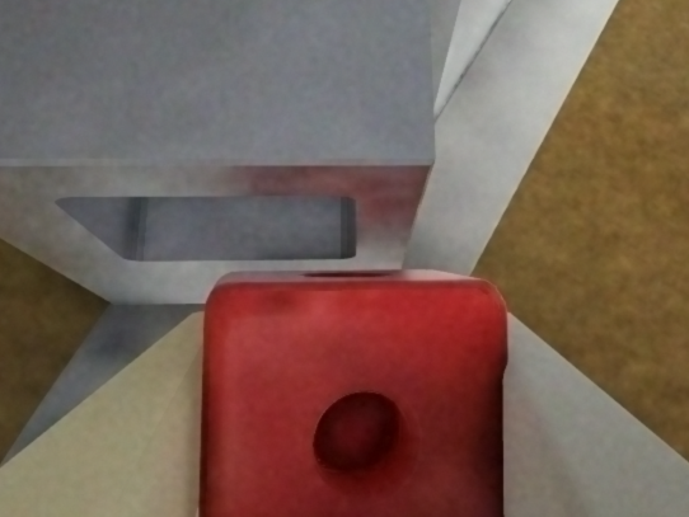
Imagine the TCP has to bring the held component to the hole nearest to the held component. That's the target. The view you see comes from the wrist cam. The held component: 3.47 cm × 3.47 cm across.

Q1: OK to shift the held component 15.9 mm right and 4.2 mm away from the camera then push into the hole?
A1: Not yet. That move goes the wrong way. Swing the held component's back end 14° towards the camera, pivoting on its leading end. Roll it 7° counterclockwise, as seen from its back end. Move the held component 15.9 mm left and 4.2 mm away from the camera. Then slide it straight in.
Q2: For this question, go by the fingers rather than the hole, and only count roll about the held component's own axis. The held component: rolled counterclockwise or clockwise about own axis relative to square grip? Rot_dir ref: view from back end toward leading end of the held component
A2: Clockwise
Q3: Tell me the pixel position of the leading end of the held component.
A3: [345, 274]
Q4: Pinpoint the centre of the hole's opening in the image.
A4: [226, 233]
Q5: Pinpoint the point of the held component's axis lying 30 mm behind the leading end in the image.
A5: [343, 511]
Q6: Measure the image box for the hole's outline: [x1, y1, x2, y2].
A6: [46, 195, 359, 261]
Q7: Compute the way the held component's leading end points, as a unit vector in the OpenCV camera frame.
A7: [0.00, -0.99, 0.10]
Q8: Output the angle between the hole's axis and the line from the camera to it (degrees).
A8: 76°
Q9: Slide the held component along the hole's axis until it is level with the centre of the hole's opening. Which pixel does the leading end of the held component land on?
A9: [345, 226]
